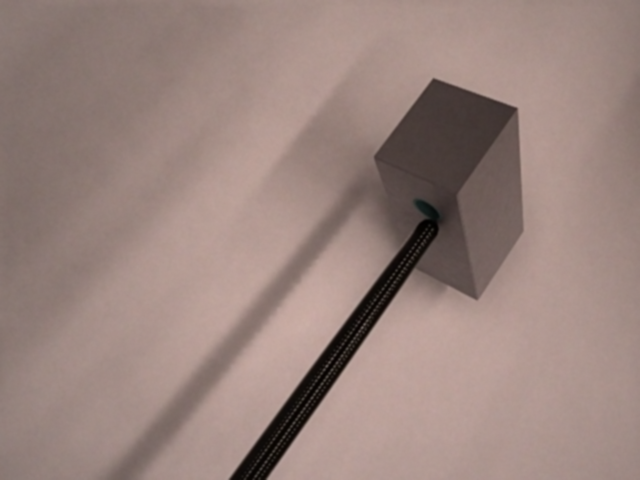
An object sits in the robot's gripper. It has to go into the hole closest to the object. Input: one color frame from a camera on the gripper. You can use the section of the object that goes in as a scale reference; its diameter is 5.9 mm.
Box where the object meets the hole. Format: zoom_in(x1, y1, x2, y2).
zoom_in(370, 190, 500, 320)
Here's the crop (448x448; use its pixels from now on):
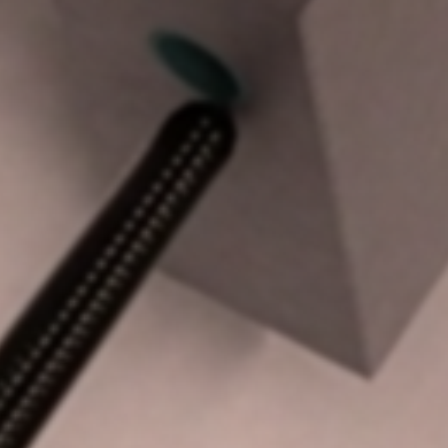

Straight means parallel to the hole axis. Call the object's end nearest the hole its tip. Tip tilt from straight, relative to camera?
4° away from the camera.

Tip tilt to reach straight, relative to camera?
4° toward the camera.

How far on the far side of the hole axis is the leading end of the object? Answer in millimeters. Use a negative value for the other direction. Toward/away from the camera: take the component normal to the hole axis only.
+4.2

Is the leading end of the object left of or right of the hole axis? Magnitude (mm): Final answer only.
right, 3.0 mm

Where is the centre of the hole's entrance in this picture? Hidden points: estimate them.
[197, 67]

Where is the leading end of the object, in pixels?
[219, 109]

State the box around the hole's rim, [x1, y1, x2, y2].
[156, 35, 239, 98]

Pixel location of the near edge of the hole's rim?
[208, 51]

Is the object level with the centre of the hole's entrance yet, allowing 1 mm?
yes

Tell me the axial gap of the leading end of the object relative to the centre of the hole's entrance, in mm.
0.1 mm

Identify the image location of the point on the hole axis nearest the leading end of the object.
[197, 68]

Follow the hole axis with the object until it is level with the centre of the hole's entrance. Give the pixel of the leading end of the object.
[219, 108]
